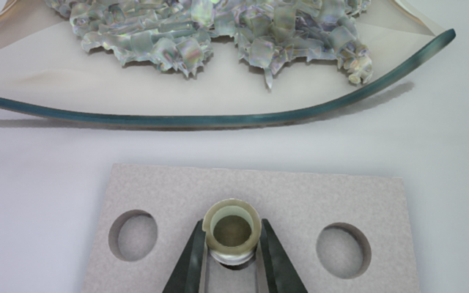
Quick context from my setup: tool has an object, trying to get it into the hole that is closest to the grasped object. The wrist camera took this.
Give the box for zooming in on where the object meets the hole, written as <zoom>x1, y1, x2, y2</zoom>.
<zoom>190, 193, 290, 293</zoom>
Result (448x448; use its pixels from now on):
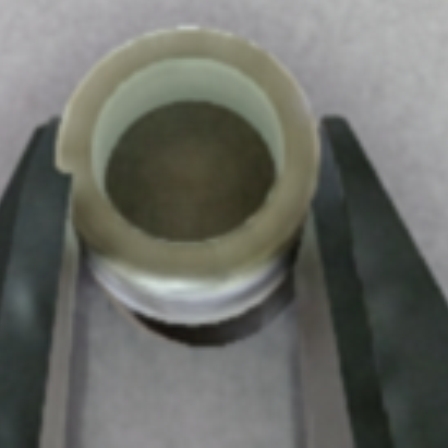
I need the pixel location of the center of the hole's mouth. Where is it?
(200, 220)
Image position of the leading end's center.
(192, 210)
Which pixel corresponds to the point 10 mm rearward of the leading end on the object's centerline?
(188, 156)
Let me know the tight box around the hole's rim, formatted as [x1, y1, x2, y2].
[85, 102, 317, 346]
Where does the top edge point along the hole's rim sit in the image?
(200, 101)
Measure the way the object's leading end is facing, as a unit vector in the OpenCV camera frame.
[0.02, 0.57, 0.82]
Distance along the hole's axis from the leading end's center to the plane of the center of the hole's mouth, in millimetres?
Hard to tell from nearly end-on: roughly 0 to 6 mm. A look from the side would help.
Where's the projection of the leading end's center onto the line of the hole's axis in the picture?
(196, 214)
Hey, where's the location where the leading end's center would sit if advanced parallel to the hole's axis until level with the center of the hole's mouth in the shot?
(197, 216)
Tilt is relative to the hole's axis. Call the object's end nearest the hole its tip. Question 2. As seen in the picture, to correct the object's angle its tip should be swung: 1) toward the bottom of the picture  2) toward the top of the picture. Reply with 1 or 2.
2
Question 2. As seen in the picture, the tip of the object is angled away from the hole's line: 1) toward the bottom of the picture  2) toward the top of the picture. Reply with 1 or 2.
1
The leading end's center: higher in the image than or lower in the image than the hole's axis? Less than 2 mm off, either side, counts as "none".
none
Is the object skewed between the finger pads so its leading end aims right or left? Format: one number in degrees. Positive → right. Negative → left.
3
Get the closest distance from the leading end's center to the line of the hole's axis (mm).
0.3 mm
